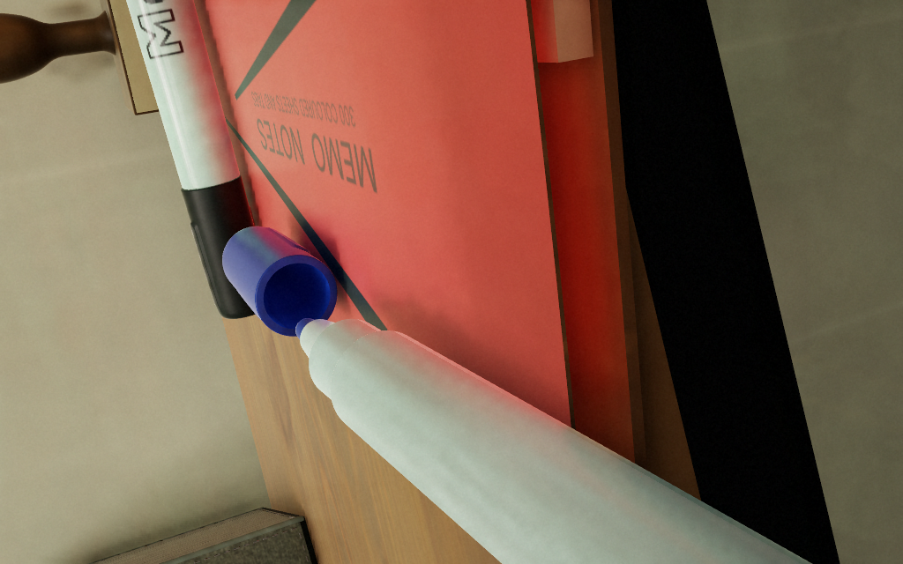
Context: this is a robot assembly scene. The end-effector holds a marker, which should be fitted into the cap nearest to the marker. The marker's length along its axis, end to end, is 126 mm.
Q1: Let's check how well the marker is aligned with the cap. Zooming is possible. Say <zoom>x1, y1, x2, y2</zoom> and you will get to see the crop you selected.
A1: <zoom>200, 210, 420, 430</zoom>
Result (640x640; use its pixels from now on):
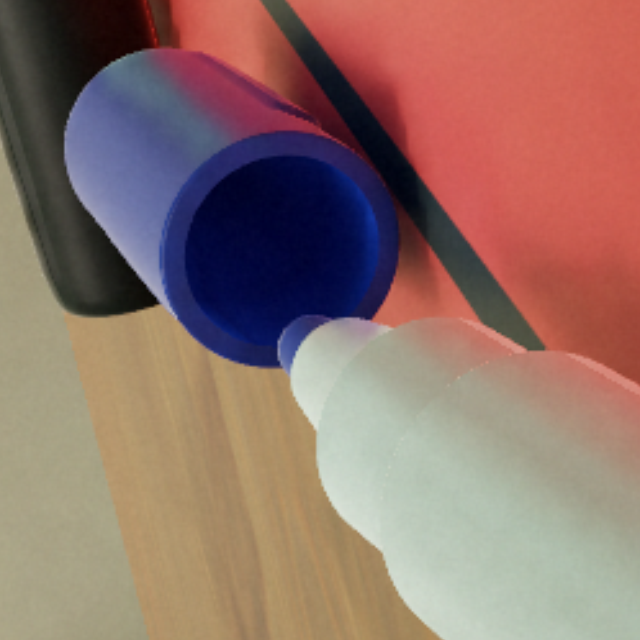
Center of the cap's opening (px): (283, 251)
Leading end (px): (305, 343)
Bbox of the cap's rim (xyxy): [185, 155, 378, 346]
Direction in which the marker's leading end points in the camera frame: [-0.49, -0.20, 0.85]
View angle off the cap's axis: 21 deg

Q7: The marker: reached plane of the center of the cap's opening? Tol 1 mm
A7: No
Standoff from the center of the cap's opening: 16 mm
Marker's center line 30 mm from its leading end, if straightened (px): (484, 520)
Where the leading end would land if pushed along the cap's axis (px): (235, 274)

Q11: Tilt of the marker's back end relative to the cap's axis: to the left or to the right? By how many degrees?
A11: Right, 5 deg

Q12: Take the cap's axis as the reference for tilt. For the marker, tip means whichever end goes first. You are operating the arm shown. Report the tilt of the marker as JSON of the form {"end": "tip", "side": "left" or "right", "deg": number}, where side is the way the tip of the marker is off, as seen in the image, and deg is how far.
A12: {"end": "tip", "side": "left", "deg": 5}

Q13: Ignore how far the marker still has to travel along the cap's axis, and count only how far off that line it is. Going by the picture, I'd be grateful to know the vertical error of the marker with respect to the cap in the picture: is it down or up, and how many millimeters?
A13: Down, 1 mm

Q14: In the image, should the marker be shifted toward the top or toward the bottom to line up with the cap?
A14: Toward the top

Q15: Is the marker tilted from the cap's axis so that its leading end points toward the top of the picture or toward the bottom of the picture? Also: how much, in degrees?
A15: Down, 1 deg
